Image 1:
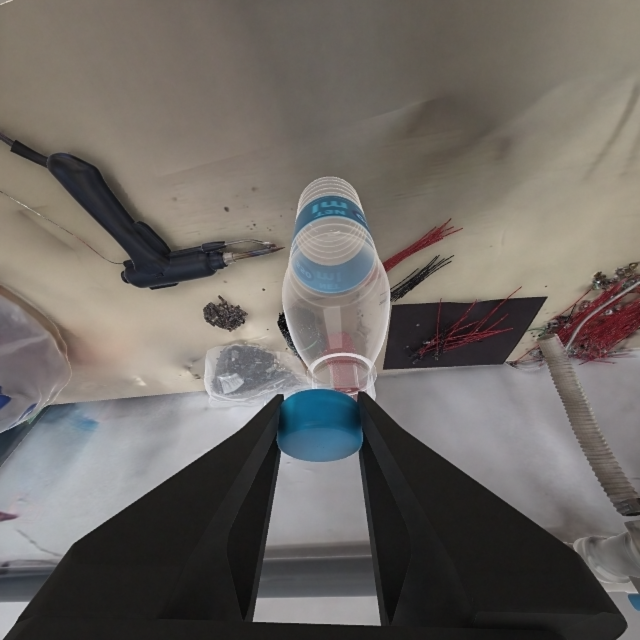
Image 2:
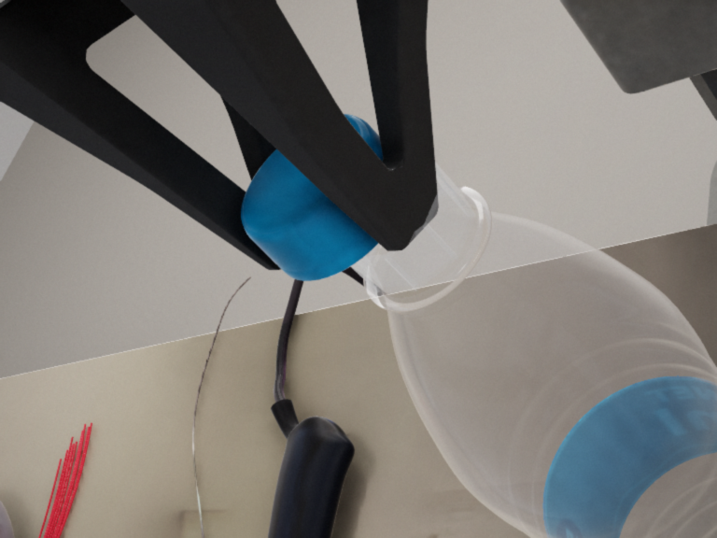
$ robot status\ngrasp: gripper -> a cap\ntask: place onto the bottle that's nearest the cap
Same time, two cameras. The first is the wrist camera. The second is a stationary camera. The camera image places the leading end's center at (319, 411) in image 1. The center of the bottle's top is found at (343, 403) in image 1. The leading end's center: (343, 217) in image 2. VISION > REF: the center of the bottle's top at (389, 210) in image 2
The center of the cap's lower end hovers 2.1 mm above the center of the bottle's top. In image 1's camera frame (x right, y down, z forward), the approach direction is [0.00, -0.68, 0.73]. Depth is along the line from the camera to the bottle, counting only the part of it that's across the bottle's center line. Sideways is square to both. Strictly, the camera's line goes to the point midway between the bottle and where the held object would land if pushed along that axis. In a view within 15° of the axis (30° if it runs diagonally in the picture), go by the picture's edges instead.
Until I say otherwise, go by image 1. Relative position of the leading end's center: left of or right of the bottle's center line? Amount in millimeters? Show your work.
Leading end at (319, 411), bottle at (343, 403)
Gap along the axis ≈ 2.1 mm
Pushed straight on, it lands at (319, 406)
Its miss has a component of 23.7 px left
Scale that way ≈ 2.42 px/mm
Offset = 23.7 / 2.42 = 9.8 mm
=> 9.8 mm left
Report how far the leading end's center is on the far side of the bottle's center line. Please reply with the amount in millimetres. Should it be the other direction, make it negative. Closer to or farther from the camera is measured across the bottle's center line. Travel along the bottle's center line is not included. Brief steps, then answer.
Image 1: leading end at (319, 411), bottle at (343, 403)
Image 2: leading end at (343, 217), bottle at (389, 210)
Let g be the gap along the axis, d the offset away from image 1's camera, and s the offset to the right in image 1
s ≈ -9.8 mm
In image 1 it looks 2.6 mm out along the axis: 0.87 g + 0.49 d + 0.02 s = 2.6
In image 2 it looks 5.3 mm out along the axis: 0.83 g - 0.33 d - 0.44 s = 5.3
Solving: g = 2.0 mm, d = 2.1 mm
=> 2.1
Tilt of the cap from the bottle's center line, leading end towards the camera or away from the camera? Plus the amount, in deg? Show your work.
If it were straight, the cap would be seen about 62° from end-on
It's seen about 61° from end-on
Its back end leans 62 - 61 = 1° towards the camera, so its leading end points away from the camera
=> 1 deg away
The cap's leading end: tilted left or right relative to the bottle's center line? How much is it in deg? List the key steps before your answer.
Leading end at (319, 411)
10 mm back along its center line: (319, 435)
If it were straight, that would be at (319, 435)
The difference has a component of 0.0 px left
At about 2.61 px/mm, that's 0.0 / 2.61 = 0.0 mm
Its back end leans asin(0.0 / 10) = 0° that way
=> 0 deg
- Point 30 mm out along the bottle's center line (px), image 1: (349, 487)
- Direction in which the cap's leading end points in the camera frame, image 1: [0.00, -0.66, 0.75]
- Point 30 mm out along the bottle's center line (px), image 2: (294, 111)
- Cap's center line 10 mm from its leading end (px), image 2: (313, 186)
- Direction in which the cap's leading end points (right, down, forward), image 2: [0.58, 0.59, 0.55]
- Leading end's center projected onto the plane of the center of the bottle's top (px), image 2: (349, 223)
